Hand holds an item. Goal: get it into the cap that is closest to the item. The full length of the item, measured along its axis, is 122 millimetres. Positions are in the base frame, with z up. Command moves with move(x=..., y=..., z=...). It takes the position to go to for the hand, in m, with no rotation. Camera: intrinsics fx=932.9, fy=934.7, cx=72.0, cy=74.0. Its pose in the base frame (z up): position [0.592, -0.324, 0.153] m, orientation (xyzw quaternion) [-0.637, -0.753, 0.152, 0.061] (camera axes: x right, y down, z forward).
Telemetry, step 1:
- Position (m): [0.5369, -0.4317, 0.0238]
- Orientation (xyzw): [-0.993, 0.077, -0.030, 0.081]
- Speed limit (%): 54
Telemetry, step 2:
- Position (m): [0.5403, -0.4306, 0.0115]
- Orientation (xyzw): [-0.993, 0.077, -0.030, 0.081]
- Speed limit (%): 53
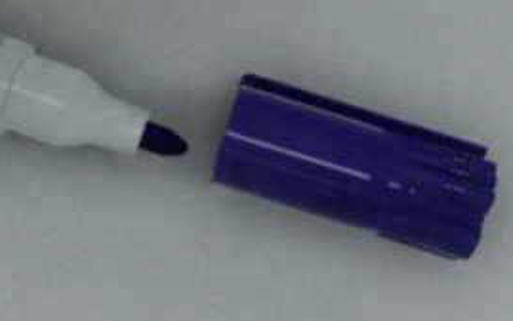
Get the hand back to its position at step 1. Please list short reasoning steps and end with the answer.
Now at [0.5403, -0.4306, 0.0115]
Move by [-0.0034, -0.0011, 0.0123]
x: 0.5403 - 0.0034 = 0.5369
y: -0.4306 - 0.0011 = -0.4317
z: 0.0115 + 0.0123 = 0.0238
=> move(x=0.5369, y=-0.4317, z=0.0238)

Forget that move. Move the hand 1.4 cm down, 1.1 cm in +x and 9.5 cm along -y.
move(x=0.5513, y=-0.5256, z=-0.0025)

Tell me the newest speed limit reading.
53%
